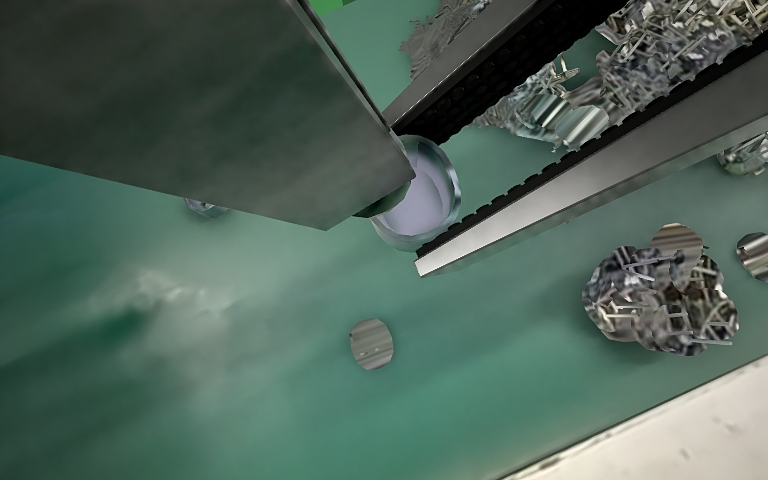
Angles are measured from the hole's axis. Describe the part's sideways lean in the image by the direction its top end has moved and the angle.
Left, 13°

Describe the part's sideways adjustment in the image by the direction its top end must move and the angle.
Right, 13°

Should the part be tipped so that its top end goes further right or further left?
right

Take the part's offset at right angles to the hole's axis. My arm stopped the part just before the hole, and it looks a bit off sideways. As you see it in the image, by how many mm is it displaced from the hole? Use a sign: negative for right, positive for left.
+9 mm

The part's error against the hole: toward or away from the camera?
Away

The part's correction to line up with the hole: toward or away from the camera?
Toward

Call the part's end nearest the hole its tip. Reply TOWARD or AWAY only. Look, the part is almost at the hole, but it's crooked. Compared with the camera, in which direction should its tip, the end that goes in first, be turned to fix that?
TOWARD

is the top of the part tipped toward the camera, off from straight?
yes

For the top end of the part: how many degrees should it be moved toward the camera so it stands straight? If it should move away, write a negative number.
-5°
